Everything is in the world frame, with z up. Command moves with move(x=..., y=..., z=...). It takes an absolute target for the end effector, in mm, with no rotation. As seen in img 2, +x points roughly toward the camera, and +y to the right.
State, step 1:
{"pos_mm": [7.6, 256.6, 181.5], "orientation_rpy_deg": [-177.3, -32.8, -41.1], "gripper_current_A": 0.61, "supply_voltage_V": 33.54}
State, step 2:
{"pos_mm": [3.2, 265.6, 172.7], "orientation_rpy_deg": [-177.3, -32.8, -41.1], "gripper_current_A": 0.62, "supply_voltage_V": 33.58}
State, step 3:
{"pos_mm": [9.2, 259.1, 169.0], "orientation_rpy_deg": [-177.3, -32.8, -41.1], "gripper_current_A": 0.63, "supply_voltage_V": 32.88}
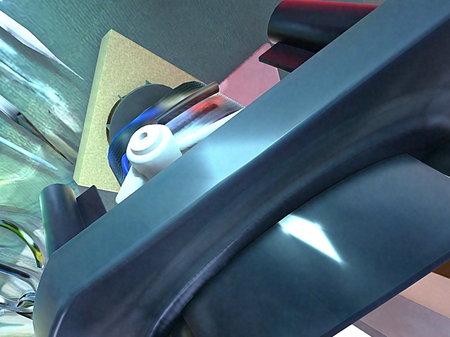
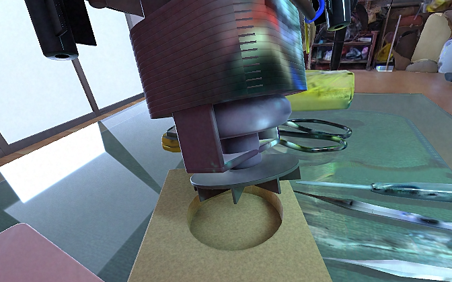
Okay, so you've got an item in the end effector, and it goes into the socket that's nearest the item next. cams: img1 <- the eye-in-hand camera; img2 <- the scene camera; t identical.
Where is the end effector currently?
[9.2, 259.1, 169.0]
